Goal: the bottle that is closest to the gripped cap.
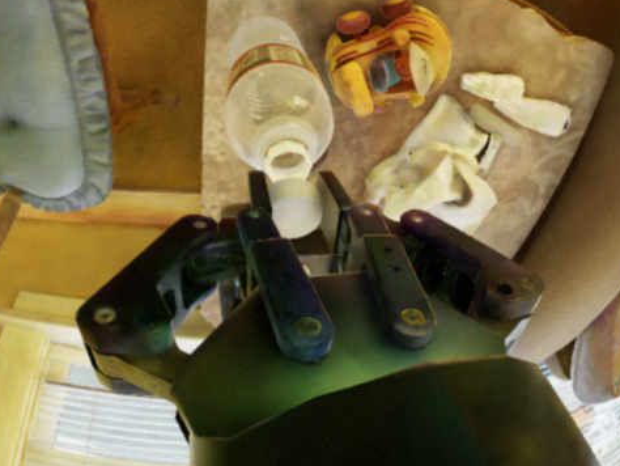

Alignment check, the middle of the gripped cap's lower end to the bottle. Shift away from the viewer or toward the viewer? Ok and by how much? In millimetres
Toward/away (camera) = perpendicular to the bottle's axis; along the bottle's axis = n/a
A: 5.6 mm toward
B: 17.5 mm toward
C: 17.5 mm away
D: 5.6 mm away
A

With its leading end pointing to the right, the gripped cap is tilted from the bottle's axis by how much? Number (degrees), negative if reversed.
-1

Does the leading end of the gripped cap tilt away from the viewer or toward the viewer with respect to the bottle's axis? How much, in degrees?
away, 1 deg

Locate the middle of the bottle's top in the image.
[288, 168]

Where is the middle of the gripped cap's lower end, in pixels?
[289, 202]

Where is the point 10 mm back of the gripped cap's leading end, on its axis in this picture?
[292, 216]

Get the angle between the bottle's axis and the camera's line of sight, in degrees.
37 deg

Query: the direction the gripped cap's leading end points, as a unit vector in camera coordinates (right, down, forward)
[-0.02, -0.58, 0.82]

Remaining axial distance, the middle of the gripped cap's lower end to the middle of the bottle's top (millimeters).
18.1 mm

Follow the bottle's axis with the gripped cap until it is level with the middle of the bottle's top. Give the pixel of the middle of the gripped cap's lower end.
[285, 178]

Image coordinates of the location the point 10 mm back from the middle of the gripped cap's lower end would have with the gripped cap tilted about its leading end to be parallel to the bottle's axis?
[292, 217]

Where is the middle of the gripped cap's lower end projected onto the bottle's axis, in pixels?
[293, 192]

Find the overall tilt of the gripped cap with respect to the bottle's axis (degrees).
2 deg
